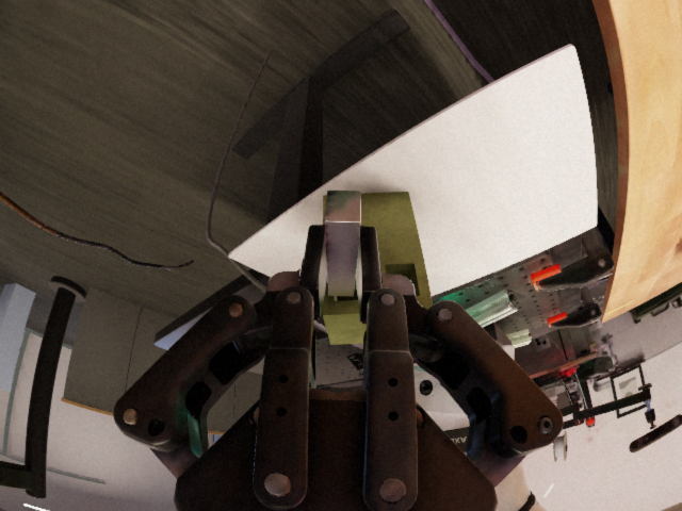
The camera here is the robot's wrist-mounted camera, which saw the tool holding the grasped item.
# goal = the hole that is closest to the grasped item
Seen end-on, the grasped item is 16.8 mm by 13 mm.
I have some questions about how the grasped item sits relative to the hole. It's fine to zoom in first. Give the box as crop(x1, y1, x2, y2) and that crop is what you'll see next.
crop(270, 190, 420, 340)
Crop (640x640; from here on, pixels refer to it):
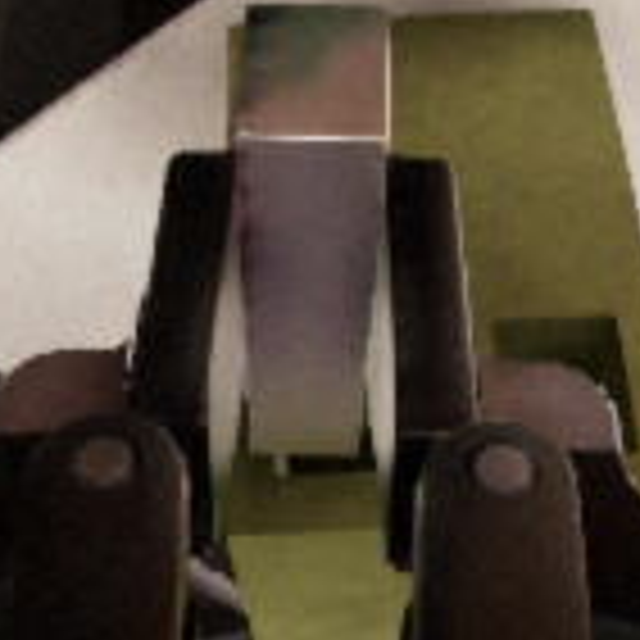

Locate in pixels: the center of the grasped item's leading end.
(306, 396)

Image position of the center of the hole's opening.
(339, 398)

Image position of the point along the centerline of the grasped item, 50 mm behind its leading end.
(311, 129)

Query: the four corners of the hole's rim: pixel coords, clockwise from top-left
(272, 332), (400, 325), (412, 468), (274, 475)

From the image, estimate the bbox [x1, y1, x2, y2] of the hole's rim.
[272, 325, 412, 475]

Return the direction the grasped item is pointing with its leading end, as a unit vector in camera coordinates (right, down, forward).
[-0.01, 0.56, 0.83]

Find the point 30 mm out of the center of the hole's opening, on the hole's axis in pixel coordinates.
(332, 265)

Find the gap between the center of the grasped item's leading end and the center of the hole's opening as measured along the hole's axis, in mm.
3.5 mm

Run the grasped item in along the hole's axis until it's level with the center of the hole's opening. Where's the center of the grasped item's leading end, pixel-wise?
(307, 409)

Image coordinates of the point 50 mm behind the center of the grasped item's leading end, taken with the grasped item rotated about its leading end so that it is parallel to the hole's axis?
(279, 136)

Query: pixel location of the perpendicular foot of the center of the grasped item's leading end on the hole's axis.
(339, 385)

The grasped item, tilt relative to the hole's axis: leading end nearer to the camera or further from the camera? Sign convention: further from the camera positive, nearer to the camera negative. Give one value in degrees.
-0.8

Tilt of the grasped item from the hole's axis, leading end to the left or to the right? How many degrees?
left, 3.3°

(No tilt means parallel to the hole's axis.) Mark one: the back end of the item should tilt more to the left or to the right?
left

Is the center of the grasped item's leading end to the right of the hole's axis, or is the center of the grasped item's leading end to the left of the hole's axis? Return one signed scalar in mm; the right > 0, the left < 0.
-4.2

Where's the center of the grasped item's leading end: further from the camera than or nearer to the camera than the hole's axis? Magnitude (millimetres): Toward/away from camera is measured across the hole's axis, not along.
nearer, 1.2 mm

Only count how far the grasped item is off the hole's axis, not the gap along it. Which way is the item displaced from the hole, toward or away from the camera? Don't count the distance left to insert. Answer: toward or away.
toward

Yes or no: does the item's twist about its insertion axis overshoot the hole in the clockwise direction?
Yes

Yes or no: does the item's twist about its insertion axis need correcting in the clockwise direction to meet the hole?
No
